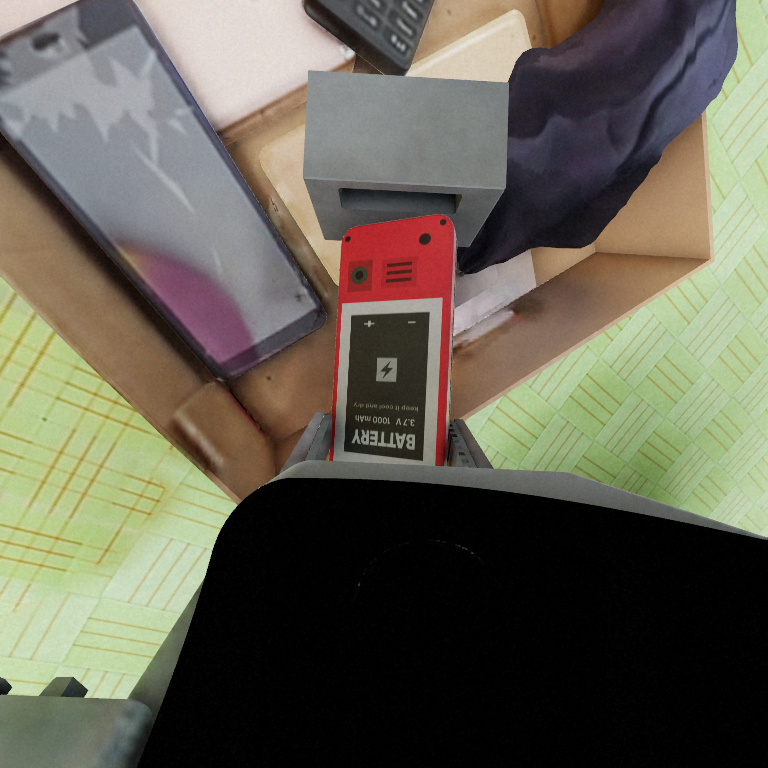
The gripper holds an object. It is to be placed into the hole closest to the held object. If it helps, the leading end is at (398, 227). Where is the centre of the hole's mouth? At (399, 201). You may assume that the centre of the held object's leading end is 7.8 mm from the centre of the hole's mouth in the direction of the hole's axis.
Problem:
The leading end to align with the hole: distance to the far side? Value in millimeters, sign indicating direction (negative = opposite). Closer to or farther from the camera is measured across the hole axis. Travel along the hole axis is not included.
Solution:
-4.2

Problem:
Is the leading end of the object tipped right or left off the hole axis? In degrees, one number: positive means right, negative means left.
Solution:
1

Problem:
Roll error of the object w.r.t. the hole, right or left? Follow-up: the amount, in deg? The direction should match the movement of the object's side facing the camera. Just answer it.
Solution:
21 deg left

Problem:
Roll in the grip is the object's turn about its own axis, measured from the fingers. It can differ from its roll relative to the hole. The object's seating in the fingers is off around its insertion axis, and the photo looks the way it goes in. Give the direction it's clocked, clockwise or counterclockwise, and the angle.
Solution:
counterclockwise, 20°

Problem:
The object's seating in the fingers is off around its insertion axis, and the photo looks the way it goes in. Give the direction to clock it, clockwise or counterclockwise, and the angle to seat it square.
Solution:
clockwise, 20°

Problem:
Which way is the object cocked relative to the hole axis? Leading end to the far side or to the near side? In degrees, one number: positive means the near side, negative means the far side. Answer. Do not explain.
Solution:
0
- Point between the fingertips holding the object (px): (388, 430)
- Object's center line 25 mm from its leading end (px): (395, 288)
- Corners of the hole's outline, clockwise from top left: (337, 187), (463, 194), (454, 214), (341, 208)
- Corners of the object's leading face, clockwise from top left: (347, 226), (446, 210), (451, 228), (359, 240)
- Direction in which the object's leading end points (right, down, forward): [0.05, -1.00, 0.04]
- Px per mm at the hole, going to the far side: 1.6
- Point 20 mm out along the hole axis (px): (397, 252)
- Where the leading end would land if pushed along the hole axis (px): (399, 208)
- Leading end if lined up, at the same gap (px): (398, 221)
